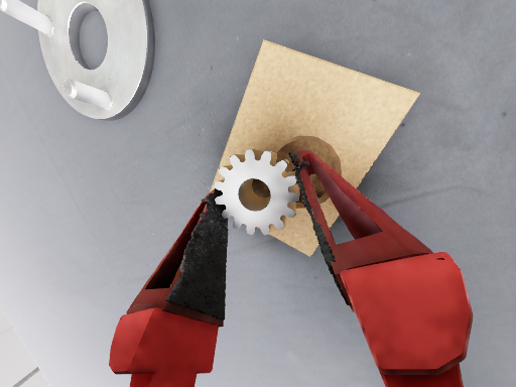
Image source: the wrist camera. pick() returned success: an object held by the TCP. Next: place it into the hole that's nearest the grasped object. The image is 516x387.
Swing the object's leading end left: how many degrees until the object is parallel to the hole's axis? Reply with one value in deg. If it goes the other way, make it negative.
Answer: -2

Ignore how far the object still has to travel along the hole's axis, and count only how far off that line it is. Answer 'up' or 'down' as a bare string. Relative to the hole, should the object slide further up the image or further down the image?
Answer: up

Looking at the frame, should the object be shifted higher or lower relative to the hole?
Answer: Higher

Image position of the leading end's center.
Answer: [263, 185]

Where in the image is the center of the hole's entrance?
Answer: [301, 173]

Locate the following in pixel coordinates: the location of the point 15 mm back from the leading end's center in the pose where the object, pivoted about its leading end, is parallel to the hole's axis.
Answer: [257, 189]

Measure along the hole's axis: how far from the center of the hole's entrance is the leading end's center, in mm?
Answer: Can't tell exactly from nearly end-on: roughly 6 to 17 mm. A side view would help.

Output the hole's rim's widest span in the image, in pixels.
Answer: 76

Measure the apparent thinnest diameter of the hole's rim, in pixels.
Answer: 72

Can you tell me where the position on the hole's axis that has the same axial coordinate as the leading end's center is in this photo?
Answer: [301, 174]

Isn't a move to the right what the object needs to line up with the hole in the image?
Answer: Yes

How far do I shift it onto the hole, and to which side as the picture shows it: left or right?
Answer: 22 mm to the right

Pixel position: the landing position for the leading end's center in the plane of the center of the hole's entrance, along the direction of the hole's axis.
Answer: [266, 184]

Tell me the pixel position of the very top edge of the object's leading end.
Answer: [263, 150]

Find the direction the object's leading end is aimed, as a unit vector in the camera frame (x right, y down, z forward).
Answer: [0.22, -0.23, 0.95]
